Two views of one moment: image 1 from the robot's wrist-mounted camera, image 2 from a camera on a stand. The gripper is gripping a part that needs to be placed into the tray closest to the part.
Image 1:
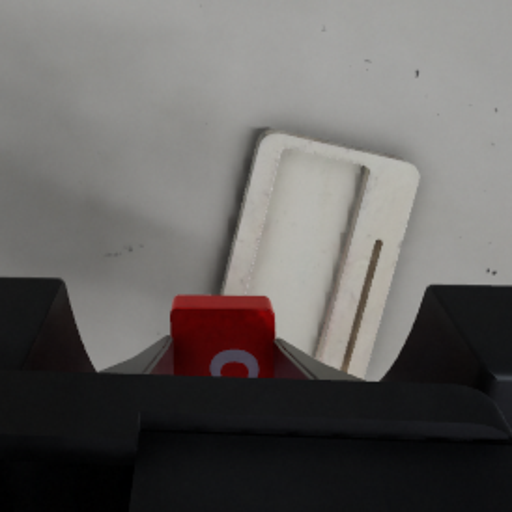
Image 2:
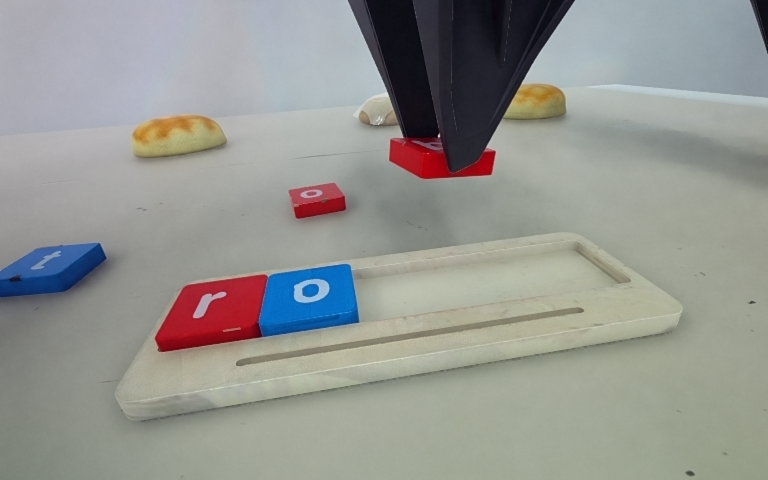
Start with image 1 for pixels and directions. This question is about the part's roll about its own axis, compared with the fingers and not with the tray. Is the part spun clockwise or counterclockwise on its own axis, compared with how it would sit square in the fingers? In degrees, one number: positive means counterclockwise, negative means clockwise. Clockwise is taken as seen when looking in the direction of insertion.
0.9
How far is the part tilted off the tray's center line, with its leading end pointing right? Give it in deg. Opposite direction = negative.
-1.4
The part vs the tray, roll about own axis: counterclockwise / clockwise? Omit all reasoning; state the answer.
counterclockwise
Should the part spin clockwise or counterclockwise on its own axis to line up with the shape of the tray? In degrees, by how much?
clockwise, 14.0°
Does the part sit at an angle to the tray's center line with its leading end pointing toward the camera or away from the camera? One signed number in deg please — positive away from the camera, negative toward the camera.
7.1
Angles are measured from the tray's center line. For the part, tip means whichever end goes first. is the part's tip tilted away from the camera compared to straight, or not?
yes
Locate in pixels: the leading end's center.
(222, 345)
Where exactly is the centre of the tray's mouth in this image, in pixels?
(294, 282)
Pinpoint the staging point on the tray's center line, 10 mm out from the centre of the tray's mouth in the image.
(298, 297)
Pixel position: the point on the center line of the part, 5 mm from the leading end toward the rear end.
(223, 354)
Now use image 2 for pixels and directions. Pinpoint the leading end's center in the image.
(438, 167)
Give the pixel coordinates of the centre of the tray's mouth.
(477, 275)
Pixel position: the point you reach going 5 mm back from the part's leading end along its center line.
(439, 155)
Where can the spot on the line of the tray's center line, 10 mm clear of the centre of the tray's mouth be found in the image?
(479, 253)
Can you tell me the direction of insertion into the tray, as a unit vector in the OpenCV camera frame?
[0.06, 0.89, 0.45]
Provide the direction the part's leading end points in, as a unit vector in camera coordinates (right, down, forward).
[-0.05, 0.91, 0.41]
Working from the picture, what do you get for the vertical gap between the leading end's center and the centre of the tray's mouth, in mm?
36 mm
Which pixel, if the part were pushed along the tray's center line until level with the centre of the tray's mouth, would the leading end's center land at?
(438, 245)
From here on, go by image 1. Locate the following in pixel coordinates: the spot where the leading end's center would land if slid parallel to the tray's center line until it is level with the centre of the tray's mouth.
(220, 283)
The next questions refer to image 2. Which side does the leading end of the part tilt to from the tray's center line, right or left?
left
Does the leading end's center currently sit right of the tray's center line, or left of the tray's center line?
left
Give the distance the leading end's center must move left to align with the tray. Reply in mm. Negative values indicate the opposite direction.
-16
